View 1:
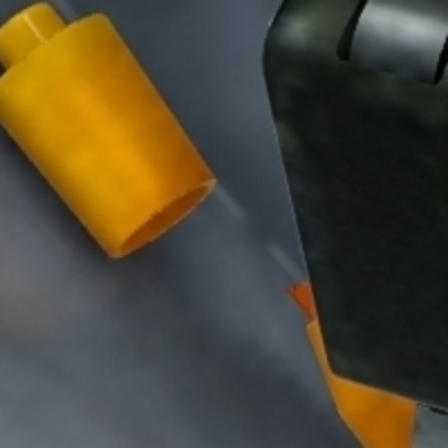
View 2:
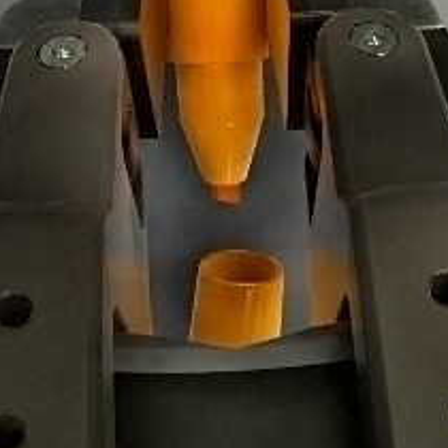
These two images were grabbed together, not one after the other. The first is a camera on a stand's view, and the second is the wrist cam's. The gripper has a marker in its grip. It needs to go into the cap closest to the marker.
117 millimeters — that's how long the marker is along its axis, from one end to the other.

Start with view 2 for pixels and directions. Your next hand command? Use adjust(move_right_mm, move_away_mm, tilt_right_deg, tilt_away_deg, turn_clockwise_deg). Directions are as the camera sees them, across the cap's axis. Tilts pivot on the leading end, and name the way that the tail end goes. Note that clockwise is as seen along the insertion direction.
adjust(3.2, 8.2, 7, -2, 0)
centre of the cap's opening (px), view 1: (164, 219)
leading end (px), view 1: (298, 279)
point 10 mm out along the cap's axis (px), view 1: (212, 284)
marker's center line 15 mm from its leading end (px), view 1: (376, 376)
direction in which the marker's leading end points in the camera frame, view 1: [-0.63, -0.78, -0.04]
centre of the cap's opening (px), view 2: (241, 266)
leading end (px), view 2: (229, 206)
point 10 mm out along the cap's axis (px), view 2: (246, 221)
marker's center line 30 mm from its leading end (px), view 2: (220, 35)
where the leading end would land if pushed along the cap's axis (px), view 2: (222, 285)
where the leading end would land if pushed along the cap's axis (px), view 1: (220, 175)
